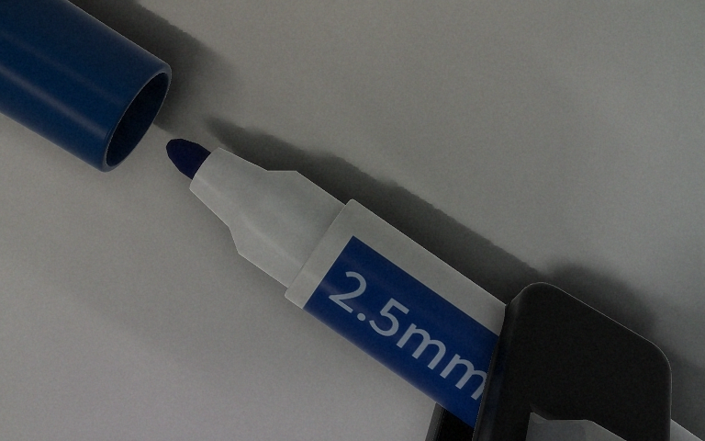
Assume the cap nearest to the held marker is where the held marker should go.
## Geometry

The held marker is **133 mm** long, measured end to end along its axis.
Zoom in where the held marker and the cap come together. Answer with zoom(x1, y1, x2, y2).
zoom(70, 0, 450, 380)
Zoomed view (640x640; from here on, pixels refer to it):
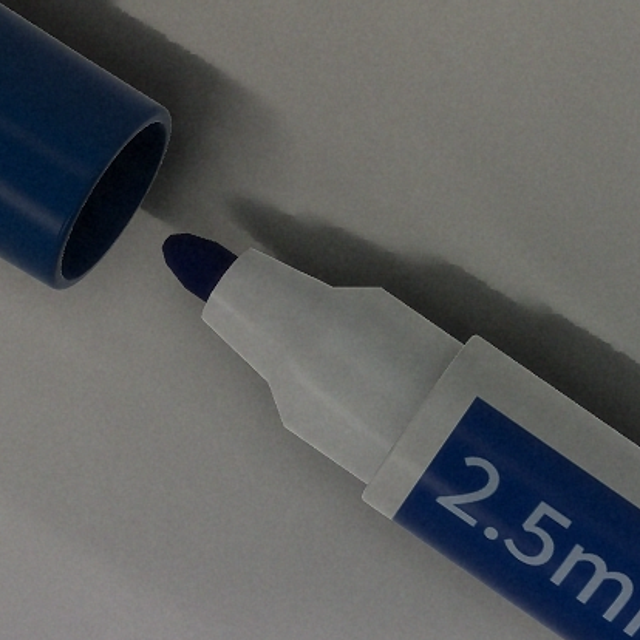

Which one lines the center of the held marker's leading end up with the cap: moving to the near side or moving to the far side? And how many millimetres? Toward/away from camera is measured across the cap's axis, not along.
near side, 2.7 mm

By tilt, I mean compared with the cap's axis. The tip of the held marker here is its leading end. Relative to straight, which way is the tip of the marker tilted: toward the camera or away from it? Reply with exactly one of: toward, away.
away

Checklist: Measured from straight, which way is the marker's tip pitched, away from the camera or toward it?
The tip is pitched 2° away from the camera.

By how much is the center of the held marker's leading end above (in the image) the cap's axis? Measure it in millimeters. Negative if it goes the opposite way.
-0.5

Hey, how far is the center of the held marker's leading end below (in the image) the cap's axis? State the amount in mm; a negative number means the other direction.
0.5

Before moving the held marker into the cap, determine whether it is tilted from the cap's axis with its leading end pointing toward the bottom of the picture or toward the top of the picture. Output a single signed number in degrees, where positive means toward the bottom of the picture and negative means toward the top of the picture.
-3

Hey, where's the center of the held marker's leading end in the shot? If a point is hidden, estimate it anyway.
[164, 240]

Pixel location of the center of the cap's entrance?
[114, 201]

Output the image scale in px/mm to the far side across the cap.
3.3

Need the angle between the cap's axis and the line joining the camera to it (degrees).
76 deg

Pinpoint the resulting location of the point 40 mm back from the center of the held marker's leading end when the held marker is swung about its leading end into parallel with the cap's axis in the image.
[601, 505]

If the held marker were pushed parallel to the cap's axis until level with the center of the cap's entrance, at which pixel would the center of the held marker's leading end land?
[118, 212]

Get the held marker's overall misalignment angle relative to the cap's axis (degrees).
4 deg
